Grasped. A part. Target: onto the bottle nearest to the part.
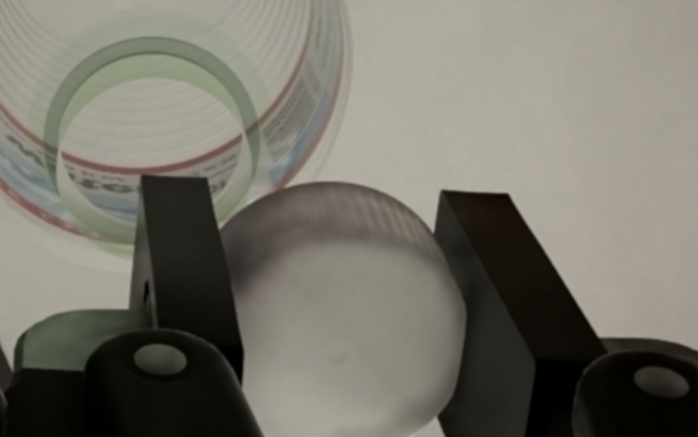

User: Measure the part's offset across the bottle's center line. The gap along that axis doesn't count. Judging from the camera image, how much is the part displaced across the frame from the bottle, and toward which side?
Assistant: 15.5 mm toward the right
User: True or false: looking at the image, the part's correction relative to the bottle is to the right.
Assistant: False
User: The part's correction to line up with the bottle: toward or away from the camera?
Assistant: Toward
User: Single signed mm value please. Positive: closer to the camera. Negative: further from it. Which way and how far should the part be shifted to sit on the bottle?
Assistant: 7.3
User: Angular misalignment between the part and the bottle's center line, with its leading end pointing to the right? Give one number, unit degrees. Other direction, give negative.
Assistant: -1
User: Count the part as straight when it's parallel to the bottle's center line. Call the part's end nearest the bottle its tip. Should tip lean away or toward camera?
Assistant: away
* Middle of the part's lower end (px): (319, 300)
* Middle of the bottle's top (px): (151, 145)
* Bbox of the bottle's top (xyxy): [42, 38, 260, 246]
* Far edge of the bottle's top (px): (172, 245)
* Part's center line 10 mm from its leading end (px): (335, 348)
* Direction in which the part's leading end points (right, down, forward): [-0.01, -0.39, 0.92]
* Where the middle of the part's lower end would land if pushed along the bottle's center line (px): (280, 174)
